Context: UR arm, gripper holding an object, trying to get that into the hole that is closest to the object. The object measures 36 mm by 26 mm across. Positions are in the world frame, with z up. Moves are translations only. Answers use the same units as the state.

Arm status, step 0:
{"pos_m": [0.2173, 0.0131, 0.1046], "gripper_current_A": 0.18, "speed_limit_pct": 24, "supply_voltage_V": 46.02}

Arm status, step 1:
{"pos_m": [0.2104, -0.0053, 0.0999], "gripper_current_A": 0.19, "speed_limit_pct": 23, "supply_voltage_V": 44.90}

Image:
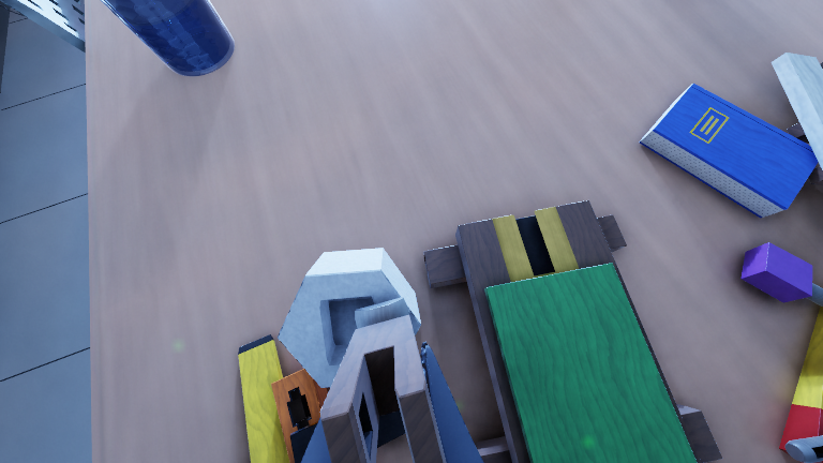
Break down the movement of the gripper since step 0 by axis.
[-0.0069, -0.0184, -0.0047]
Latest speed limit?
23%
